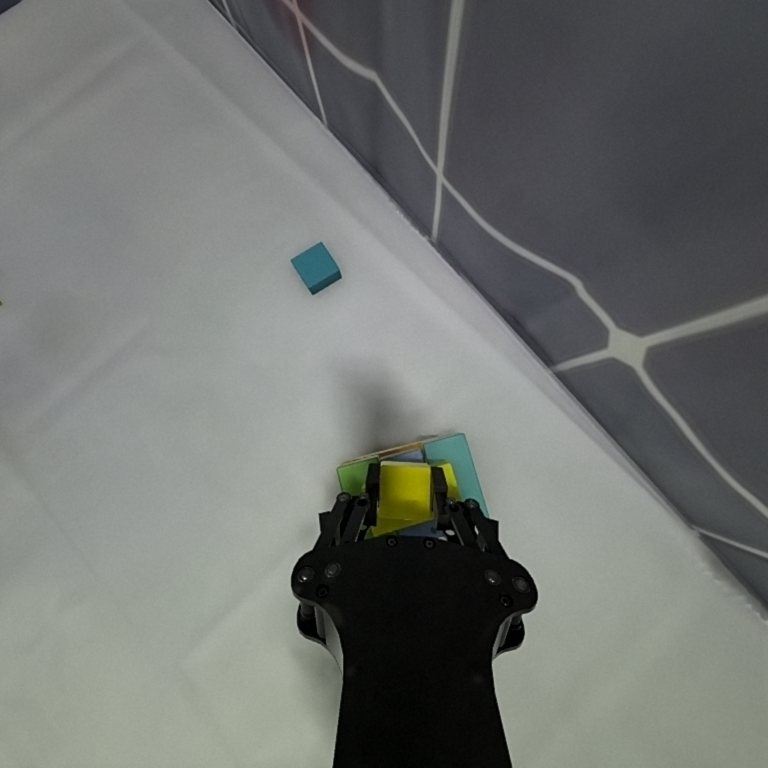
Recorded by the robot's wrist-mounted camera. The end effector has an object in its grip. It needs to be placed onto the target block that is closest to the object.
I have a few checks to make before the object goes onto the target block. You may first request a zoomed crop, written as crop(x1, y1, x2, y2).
crop(290, 350, 520, 580)
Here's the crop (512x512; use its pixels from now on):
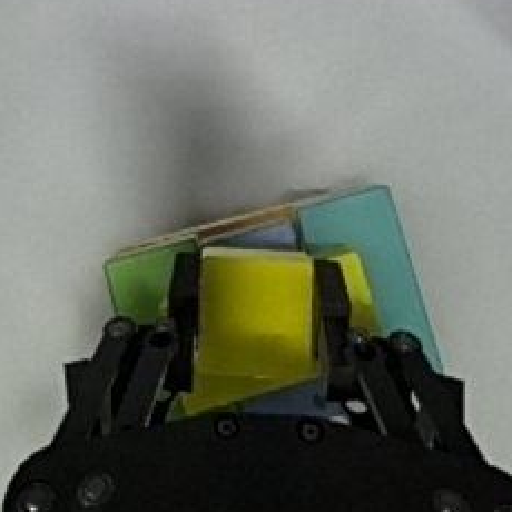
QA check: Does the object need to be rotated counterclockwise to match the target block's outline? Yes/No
Yes
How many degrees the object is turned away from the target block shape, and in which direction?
19° clockwise
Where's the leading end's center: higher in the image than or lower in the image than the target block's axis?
Higher
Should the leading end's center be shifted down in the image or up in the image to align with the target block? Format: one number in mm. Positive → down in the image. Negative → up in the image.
8.4
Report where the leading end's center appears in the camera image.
(253, 303)
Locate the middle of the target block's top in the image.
(272, 332)
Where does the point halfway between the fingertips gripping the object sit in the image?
(256, 289)
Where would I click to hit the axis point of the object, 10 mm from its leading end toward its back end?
(254, 313)
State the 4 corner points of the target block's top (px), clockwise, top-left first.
(157, 307), (357, 249), (389, 357), (185, 416)
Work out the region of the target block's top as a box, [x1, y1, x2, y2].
[157, 249, 389, 416]
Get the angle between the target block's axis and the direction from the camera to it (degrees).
15
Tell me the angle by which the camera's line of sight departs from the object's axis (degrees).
14
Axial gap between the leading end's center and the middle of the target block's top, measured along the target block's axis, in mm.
Can't tell exactly from nearly end-on: about 0 to 10 mm. A side view would settle it.
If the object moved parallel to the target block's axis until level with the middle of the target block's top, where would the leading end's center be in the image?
(252, 301)
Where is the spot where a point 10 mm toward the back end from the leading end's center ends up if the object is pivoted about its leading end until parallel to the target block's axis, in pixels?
(254, 312)
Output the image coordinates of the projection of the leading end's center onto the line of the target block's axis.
(273, 334)
